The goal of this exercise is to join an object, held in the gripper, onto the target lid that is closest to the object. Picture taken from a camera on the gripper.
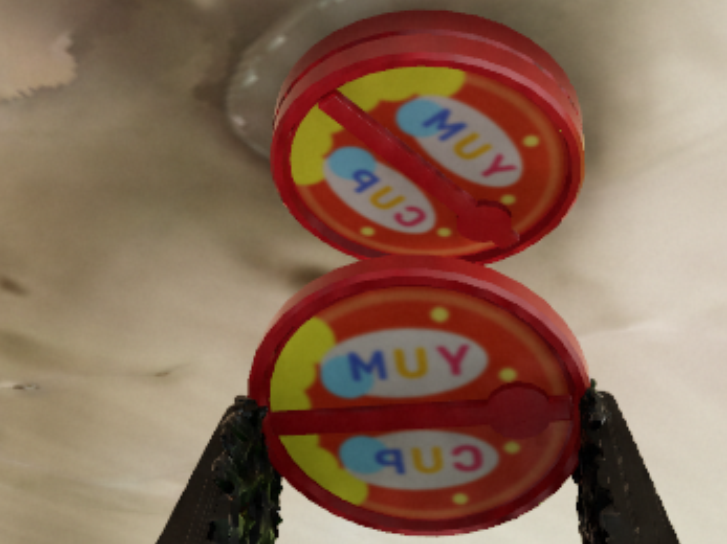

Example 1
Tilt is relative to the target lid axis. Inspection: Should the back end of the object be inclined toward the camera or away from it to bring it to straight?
The back end should be inclined 21° away from the camera.
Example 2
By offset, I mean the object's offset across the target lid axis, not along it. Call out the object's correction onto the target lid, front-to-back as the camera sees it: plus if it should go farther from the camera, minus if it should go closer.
-9.6 mm
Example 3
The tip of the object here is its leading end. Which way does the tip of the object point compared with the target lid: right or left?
Right
